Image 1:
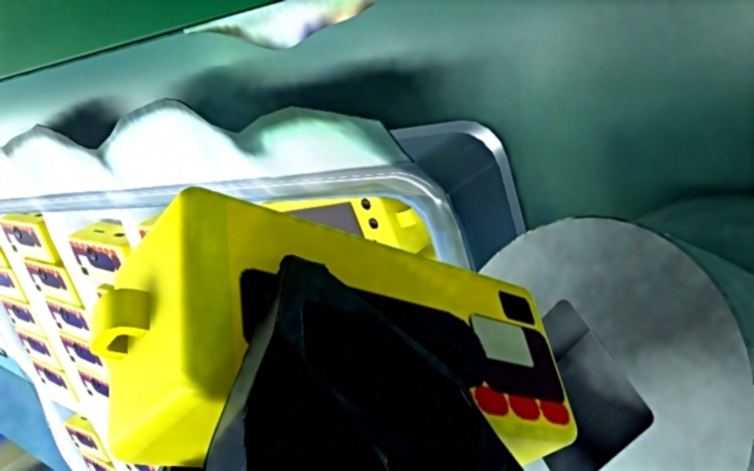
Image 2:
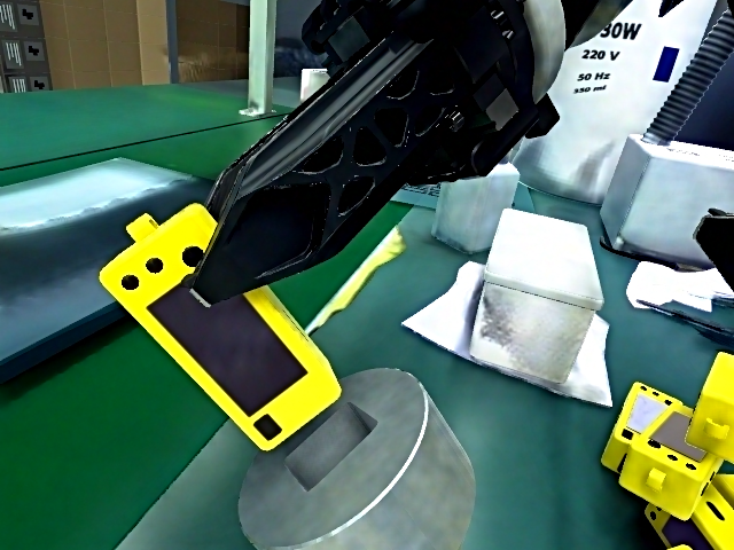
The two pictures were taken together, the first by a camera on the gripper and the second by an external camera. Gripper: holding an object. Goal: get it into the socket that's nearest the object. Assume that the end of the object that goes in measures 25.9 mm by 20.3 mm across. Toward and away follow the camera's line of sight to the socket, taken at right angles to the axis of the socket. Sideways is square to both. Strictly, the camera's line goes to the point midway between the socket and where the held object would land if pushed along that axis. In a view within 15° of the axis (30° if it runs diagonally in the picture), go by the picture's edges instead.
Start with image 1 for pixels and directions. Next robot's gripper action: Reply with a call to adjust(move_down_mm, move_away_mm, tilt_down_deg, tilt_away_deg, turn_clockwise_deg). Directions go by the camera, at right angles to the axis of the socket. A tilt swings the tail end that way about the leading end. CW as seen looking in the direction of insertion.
adjust(0.0, -0.1, 2, -3, -15)

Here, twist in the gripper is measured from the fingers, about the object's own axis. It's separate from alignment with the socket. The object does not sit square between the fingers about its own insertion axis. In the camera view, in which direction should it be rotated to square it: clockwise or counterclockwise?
Counterclockwise

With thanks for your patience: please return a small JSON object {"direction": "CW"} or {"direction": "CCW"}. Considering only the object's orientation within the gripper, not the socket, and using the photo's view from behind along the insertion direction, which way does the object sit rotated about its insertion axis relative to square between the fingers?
{"direction": "CW"}

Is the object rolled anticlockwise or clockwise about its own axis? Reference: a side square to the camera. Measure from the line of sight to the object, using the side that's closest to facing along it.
Anticlockwise
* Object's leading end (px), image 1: (510, 385)
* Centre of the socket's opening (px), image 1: (565, 393)
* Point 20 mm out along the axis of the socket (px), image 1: (489, 383)
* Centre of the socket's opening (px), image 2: (329, 442)
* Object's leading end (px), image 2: (301, 406)
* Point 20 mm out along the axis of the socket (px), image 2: (291, 393)
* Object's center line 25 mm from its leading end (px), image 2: (245, 342)
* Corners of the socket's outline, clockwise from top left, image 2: (282, 461), (348, 400), (380, 423), (306, 494)
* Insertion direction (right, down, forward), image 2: [0.51, 0.80, 0.32]
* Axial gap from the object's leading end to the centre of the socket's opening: 1.48 cm
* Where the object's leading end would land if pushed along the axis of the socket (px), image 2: (329, 443)
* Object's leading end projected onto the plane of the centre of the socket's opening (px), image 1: (564, 392)
